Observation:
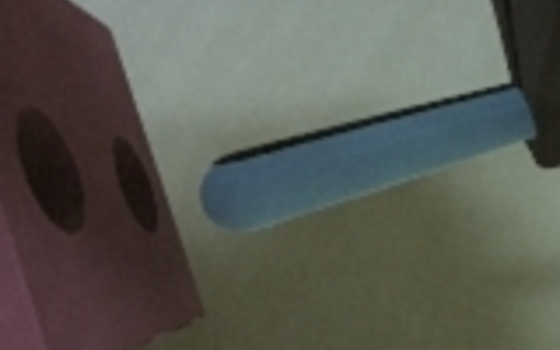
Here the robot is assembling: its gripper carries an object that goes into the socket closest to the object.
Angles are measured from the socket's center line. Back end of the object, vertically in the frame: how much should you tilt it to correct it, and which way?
4.8°, up
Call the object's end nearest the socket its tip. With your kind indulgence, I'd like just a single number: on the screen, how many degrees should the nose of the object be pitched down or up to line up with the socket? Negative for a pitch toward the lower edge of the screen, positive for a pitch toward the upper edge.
-4.8°
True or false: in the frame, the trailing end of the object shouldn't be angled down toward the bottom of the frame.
True
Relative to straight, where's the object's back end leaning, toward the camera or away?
It's leaning away from the camera.
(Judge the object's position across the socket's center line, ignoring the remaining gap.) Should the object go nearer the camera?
Yes
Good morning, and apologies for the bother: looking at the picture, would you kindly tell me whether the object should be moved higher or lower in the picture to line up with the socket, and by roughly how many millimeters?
Higher, by 6.5 mm
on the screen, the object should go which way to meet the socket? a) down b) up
b
